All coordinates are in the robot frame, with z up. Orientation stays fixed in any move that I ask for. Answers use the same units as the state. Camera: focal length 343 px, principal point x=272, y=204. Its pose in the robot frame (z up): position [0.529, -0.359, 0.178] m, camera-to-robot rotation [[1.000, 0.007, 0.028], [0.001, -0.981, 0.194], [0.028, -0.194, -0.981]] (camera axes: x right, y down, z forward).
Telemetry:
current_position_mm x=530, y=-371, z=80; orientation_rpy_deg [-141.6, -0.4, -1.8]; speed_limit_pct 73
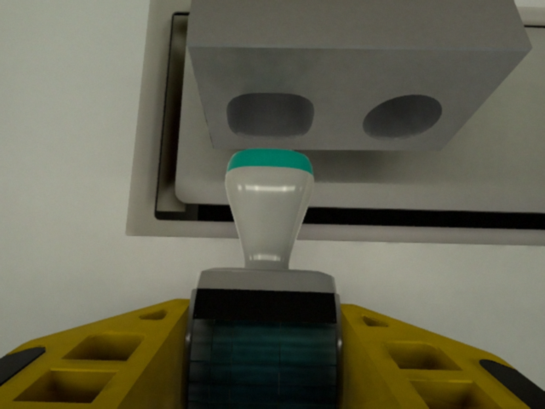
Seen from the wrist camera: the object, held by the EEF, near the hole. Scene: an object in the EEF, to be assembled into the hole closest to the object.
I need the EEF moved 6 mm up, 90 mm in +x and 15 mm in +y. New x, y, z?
x=620, y=-356, z=86
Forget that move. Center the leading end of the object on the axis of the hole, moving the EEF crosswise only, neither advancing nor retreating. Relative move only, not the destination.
x=0, y=0, z=-2
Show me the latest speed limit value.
73%
